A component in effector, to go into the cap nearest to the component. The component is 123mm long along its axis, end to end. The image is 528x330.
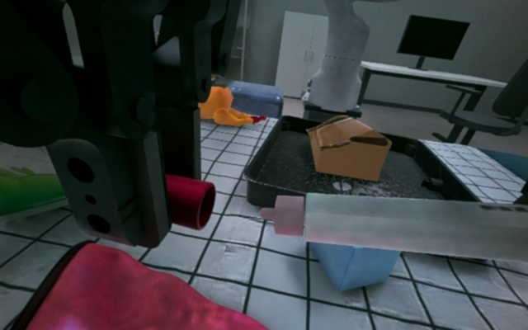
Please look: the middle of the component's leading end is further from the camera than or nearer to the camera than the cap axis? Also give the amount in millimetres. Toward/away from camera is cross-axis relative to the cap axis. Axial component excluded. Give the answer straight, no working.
0.5 mm further
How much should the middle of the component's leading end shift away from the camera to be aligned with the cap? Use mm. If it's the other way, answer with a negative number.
-0.5
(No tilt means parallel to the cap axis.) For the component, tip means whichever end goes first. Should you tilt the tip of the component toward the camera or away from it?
toward
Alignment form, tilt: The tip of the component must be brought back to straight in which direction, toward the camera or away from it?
The tip must be brought back 8.5° toward the camera.
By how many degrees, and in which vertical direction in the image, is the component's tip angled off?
7.9° down
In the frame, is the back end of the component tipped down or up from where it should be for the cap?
up
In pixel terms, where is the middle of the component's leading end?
(259, 212)
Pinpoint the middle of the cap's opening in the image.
(207, 206)
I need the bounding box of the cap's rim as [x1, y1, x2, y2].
[198, 186, 215, 227]
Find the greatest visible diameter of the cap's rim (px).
42
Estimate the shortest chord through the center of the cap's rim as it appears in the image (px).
12
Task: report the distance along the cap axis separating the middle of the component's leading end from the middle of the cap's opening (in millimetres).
17.7
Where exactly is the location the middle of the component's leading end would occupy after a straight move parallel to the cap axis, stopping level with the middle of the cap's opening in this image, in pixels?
(209, 201)
